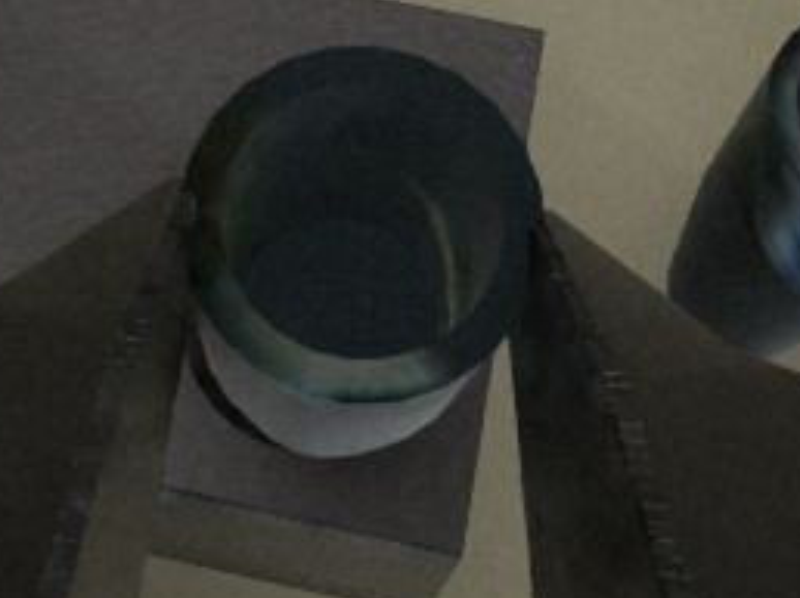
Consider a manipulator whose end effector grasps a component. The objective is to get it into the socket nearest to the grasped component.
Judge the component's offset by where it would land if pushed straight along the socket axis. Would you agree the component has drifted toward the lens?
Yes
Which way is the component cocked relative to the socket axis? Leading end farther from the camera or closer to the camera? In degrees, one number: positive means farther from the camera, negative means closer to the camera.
7
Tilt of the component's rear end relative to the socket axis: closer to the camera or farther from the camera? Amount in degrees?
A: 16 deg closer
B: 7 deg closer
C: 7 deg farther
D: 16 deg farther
B
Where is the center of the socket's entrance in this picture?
[309, 324]
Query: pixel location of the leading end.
[327, 357]
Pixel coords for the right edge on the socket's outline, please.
[435, 339]
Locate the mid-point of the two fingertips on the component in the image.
[357, 223]
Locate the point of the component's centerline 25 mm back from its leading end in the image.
[340, 303]
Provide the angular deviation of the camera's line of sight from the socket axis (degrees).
18
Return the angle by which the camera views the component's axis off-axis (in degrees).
10
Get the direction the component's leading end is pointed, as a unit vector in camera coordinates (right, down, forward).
[-0.03, 0.37, 0.93]
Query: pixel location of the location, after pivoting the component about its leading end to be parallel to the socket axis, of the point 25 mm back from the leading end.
[339, 266]
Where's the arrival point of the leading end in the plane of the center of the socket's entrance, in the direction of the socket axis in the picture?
[327, 361]
